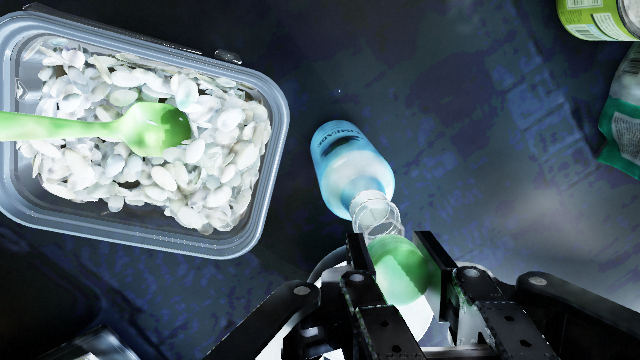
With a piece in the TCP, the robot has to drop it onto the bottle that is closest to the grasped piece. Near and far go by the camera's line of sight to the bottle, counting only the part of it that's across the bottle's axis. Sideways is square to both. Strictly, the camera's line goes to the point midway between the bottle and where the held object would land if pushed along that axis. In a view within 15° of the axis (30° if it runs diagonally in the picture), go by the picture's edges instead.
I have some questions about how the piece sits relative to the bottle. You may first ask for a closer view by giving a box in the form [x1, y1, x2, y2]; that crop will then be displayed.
[340, 190, 480, 330]
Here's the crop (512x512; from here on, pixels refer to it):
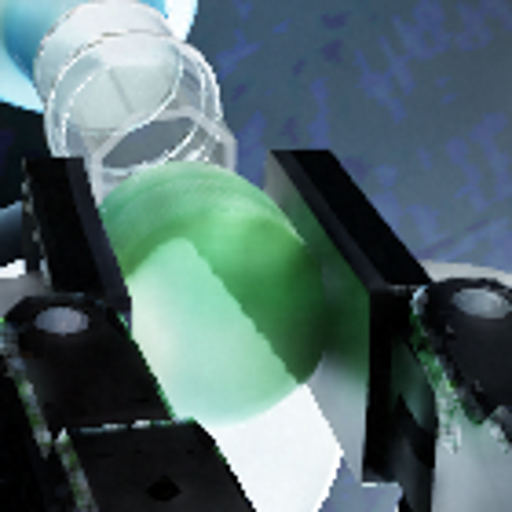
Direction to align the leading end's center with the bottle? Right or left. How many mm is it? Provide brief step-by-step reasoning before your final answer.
Leading end at (182, 261), bottle at (163, 175)
Gap along the axis ≈ 18.0 mm
Pushed straight on, it lands at (145, 185)
Its miss has a component of 21.2 px left
Scale that way ≈ 7.6 px/mm
Offset = 21.2 / 7.6 = 2.8 mm
Answer: 2.8 mm right
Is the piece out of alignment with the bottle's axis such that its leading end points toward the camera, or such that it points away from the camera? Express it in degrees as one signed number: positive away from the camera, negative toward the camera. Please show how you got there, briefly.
Leading end at (182, 261)
10 mm back along its center line: (200, 293)
If it were straight, that would be at (206, 310)
The difference has a component of 16.4 px toward the camera
At about 7.24 px/mm, that's 16.4 / 7.24 = 2.3 mm
Its rear end leans asin(2.3 / 10) = 13° that way, so its leading end points away from the camera
Answer: 13
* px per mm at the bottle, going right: 7.6
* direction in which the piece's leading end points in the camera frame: [-0.02, -0.15, 0.99]
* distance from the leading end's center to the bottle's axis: 2.8 mm
